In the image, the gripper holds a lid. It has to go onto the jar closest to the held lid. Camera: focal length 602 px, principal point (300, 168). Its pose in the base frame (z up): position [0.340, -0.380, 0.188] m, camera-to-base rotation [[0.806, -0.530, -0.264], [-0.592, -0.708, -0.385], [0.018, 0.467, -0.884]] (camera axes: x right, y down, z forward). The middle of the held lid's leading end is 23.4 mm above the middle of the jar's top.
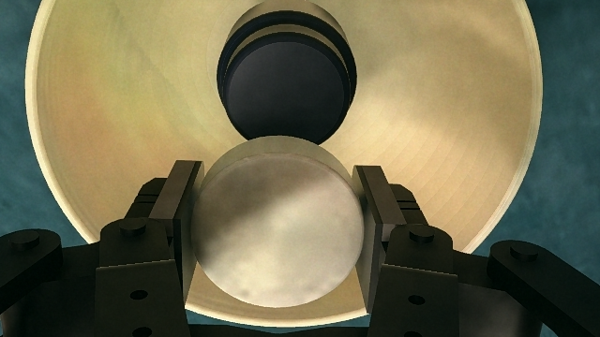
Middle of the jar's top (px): (286, 97)
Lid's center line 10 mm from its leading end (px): (278, 230)
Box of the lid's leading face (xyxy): [197, 134, 358, 280]
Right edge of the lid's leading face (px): (358, 212)
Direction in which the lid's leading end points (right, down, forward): [-0.03, -0.37, 0.93]
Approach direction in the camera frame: [-0.02, -0.47, 0.88]
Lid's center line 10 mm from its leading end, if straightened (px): (277, 234)
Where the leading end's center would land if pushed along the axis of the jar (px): (279, 167)
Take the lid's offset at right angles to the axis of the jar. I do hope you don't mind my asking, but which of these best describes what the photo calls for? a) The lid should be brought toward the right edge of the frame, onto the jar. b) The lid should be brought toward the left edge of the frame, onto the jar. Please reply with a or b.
a
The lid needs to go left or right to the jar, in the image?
Right
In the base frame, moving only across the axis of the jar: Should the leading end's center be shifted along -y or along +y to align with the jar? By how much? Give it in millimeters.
+y, 15 mm
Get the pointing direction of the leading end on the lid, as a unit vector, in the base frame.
[-0.08, -0.08, -0.99]
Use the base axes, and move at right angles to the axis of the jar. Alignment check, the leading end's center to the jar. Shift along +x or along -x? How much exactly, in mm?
+x, 14 mm
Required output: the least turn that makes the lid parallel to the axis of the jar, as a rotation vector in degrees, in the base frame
[5, -4, 0]
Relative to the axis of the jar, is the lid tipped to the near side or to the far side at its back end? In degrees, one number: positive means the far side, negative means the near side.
-6
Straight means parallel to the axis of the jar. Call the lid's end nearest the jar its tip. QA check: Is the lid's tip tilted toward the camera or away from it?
The tip is tilted 6° away from the camera.
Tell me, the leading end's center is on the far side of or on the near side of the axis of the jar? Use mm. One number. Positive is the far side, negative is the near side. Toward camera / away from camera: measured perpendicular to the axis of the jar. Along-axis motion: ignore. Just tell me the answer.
21
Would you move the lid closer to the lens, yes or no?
Yes
